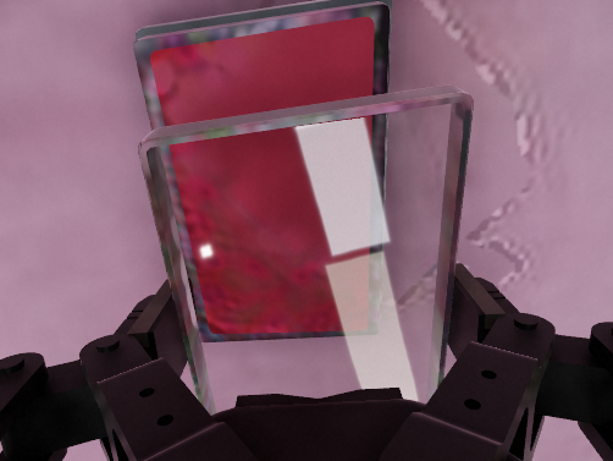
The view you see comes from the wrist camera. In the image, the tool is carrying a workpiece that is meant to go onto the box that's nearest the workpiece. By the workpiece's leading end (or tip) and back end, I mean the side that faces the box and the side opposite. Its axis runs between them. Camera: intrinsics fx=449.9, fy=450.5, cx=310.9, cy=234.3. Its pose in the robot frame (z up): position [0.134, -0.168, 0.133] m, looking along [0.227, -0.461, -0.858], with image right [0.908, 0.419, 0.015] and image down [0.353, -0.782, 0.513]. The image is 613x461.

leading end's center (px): [313, 304]
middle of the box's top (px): [275, 209]
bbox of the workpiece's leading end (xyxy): [136, 84, 462, 446]
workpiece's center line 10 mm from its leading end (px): [314, 325]
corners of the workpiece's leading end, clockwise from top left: [136, 106], [462, 84], [428, 434], [218, 446]
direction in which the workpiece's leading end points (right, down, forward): [-0.02, -0.47, 0.88]
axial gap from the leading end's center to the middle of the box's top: 30 mm
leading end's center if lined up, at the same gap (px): [270, 256]
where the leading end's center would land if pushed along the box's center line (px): [312, 253]
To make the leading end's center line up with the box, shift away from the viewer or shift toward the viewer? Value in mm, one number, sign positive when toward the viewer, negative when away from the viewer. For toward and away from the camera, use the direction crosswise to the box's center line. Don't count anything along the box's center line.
17
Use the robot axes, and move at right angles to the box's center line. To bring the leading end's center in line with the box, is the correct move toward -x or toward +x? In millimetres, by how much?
19 mm -x
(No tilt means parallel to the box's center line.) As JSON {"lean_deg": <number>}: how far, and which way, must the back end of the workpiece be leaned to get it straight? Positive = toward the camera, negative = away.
{"lean_deg": -3}
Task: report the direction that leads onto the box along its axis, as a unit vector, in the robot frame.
[0.00, 0.00, -1.00]
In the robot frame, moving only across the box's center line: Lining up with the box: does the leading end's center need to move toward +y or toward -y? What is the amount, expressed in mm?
11 mm +y
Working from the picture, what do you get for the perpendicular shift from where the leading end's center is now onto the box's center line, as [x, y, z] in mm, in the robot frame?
[-19.1, 11.1, 0.0]
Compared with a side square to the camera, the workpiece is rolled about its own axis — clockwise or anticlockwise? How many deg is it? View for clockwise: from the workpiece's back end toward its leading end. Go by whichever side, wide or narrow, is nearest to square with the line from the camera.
1° anticlockwise
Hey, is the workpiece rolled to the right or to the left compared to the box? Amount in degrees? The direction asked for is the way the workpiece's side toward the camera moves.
0°
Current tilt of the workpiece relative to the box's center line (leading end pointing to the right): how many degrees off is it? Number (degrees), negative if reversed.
0
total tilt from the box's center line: 3°
